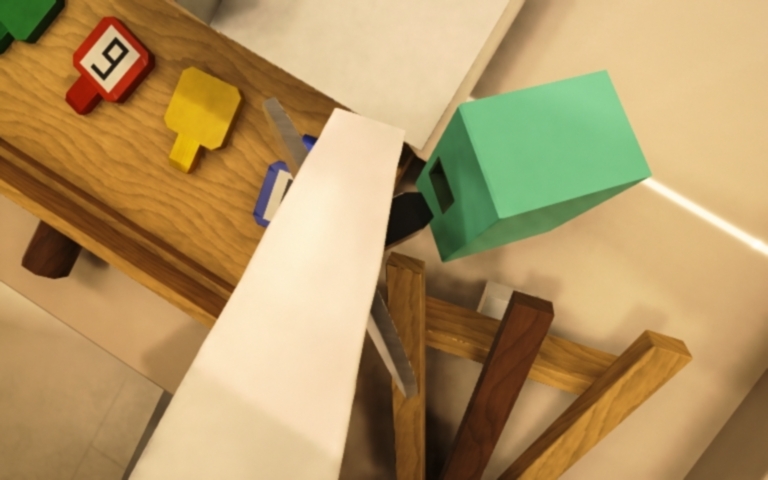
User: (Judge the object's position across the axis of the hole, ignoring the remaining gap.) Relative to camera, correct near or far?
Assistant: Far

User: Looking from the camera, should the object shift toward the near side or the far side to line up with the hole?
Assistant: Far side

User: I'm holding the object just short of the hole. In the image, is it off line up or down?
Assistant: down

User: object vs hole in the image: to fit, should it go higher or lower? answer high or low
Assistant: high

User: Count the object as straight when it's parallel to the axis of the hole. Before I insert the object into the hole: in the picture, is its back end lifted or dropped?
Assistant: Dropped
